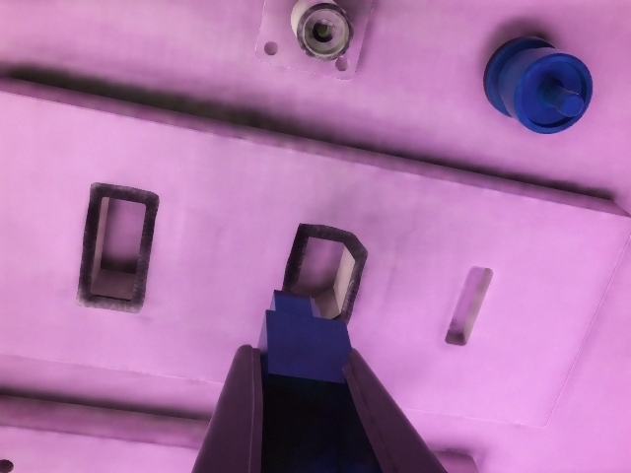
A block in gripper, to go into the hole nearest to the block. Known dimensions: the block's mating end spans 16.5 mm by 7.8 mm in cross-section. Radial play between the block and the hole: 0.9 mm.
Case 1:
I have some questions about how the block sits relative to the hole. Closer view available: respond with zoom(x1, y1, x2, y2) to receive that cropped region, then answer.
zoom(90, 143, 420, 473)
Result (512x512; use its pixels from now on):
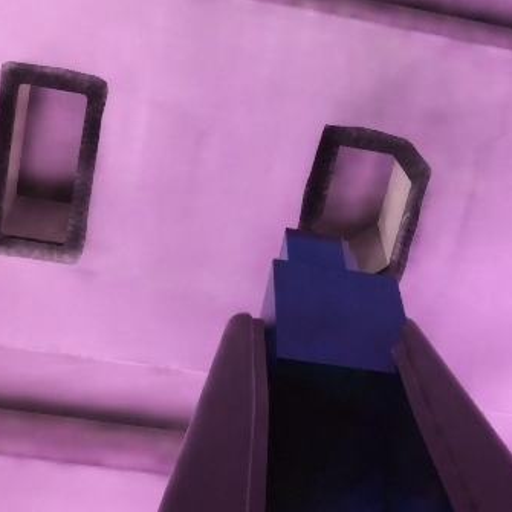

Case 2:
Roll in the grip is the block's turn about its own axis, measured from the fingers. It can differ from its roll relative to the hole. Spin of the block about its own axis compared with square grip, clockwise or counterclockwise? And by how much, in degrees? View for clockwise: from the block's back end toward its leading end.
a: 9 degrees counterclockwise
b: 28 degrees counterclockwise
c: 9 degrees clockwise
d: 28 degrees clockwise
c

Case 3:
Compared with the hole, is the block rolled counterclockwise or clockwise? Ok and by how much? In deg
Counterclockwise, 1 degree

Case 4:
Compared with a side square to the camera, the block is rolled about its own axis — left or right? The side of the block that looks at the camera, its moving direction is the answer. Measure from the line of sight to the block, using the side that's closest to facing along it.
Right

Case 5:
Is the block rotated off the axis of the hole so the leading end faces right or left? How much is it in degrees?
0 degrees

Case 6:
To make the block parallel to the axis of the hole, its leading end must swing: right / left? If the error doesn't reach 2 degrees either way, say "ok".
ok

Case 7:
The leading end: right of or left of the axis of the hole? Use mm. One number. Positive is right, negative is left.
-7.5

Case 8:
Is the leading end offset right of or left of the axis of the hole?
Left
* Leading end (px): (306, 301)
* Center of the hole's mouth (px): (361, 220)
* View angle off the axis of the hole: 29 degrees
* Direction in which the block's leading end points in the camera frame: [-0.09, -0.41, 0.91]
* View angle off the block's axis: 32 degrees
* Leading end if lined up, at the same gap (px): (377, 290)
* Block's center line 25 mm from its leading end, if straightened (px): (324, 458)
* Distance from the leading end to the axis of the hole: 7.5 mm
